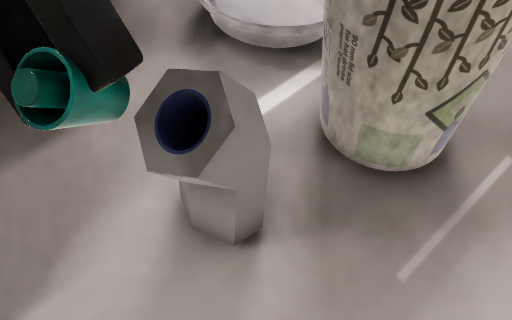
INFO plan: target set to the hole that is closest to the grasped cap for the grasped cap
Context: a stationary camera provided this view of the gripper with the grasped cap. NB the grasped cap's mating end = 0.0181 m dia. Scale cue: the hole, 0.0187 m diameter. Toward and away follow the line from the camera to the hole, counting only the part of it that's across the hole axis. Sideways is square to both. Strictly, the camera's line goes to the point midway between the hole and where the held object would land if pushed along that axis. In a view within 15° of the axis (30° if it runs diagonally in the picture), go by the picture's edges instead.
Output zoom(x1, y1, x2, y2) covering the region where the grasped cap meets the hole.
zoom(0, 0, 270, 270)
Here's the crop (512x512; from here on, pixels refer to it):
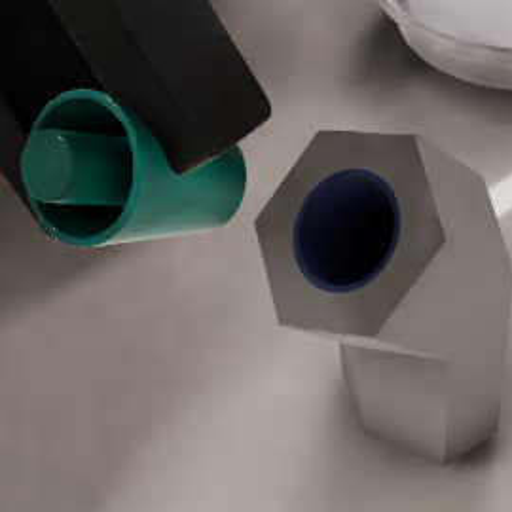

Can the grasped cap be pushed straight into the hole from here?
Not yet. Swing the grasped cap's tail end 12° up in the image and 6° away from the camera, pivoting on its leading end. Shift the grasped cap 1.1 mm up in the image and 1.6 mm towards the camera. Then push it straight in.
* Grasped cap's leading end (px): x=203, y=177
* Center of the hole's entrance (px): x=345, y=230
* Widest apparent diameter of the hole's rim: 113 px
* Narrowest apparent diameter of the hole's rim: 91 px
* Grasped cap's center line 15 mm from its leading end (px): x=125, y=171
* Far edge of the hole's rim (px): x=304, y=212
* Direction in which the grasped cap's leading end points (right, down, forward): [0.42, -0.05, 0.90]
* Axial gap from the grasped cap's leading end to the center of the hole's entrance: 32.8 mm
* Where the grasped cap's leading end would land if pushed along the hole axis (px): x=335, y=233
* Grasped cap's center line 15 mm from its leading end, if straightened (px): x=125, y=144
